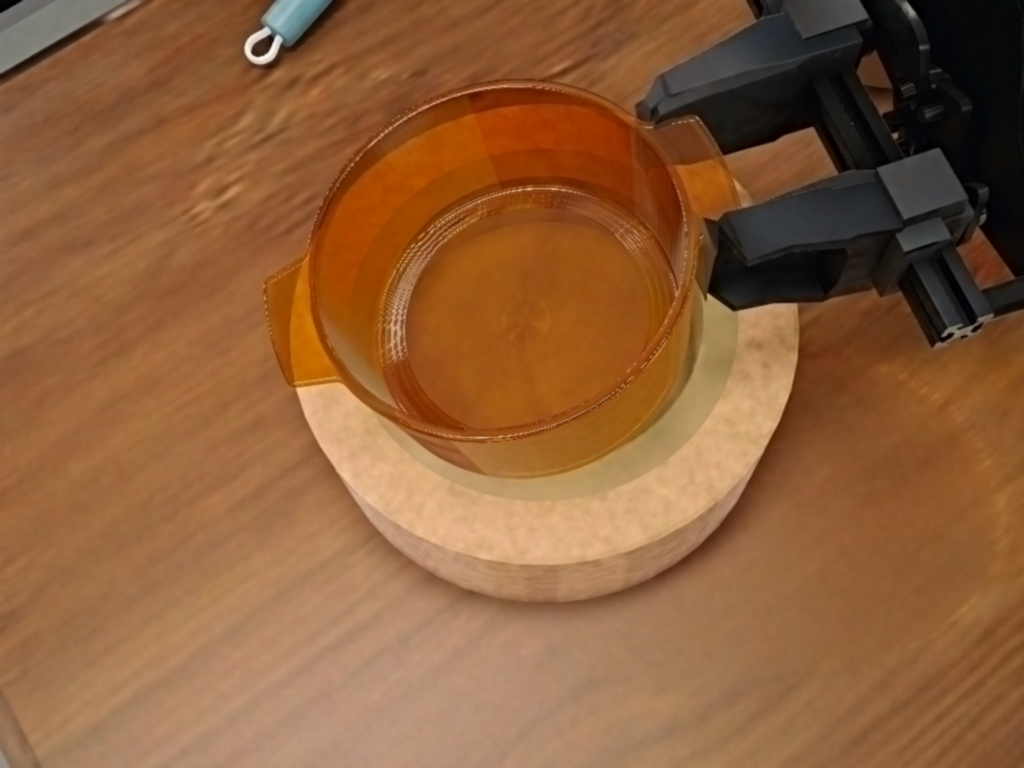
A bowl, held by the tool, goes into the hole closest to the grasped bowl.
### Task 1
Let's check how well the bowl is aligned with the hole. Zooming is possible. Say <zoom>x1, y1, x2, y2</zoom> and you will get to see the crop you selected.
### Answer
<zoom>310, 120, 910, 720</zoom>
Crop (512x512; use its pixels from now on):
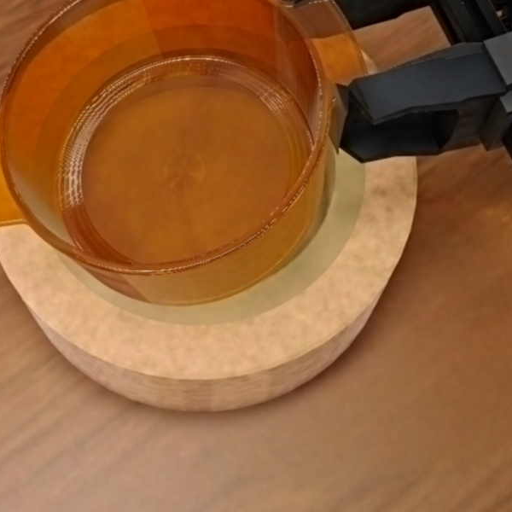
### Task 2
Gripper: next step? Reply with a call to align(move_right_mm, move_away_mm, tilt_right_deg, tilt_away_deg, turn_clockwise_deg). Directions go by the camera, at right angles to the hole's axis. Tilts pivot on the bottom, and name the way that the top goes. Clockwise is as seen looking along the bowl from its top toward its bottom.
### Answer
align(3.7, 9.8, 8, 1, 0)
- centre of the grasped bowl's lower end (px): [185, 174]
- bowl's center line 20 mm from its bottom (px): [172, 144]
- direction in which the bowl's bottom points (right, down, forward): [0.19, 0.34, 0.92]
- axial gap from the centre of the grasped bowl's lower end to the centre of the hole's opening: 14.5 mm
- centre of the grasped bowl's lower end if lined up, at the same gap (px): [196, 142]
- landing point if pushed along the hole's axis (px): [187, 194]
